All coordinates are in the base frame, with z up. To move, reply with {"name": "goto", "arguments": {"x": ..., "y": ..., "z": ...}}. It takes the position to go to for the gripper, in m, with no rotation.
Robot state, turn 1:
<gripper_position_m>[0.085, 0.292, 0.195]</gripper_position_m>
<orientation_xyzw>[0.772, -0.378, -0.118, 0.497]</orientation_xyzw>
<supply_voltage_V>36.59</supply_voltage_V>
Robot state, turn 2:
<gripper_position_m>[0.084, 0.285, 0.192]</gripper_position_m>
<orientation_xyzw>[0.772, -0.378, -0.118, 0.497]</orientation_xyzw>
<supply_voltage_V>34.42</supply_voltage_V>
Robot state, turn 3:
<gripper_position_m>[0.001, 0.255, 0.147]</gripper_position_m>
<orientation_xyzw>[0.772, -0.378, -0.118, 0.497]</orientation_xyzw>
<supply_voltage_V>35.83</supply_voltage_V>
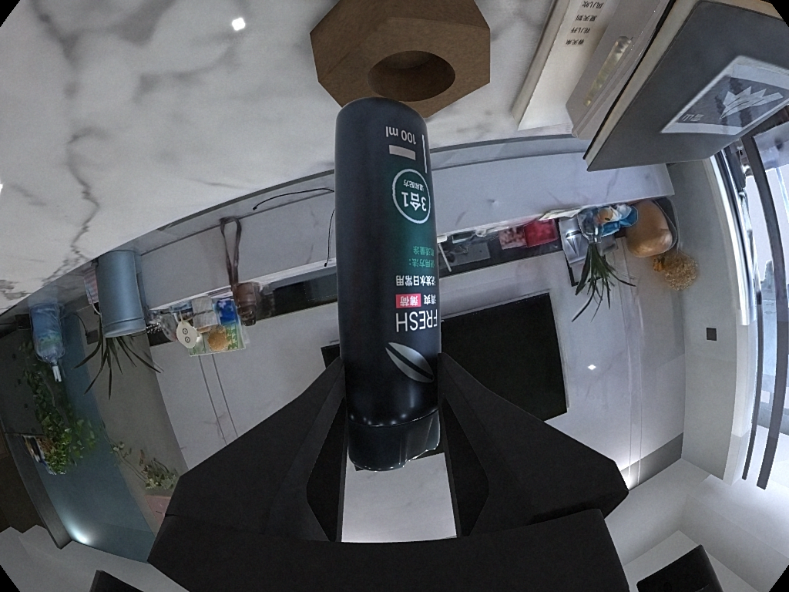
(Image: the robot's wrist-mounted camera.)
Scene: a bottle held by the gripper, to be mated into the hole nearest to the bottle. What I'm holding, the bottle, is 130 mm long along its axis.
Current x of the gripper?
0.001 m
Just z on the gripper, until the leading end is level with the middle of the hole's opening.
{"name": "goto", "arguments": {"x": 0.001, "y": 0.255, "z": 0.127}}
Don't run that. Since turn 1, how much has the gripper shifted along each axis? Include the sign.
[-0.084, -0.037, -0.048]
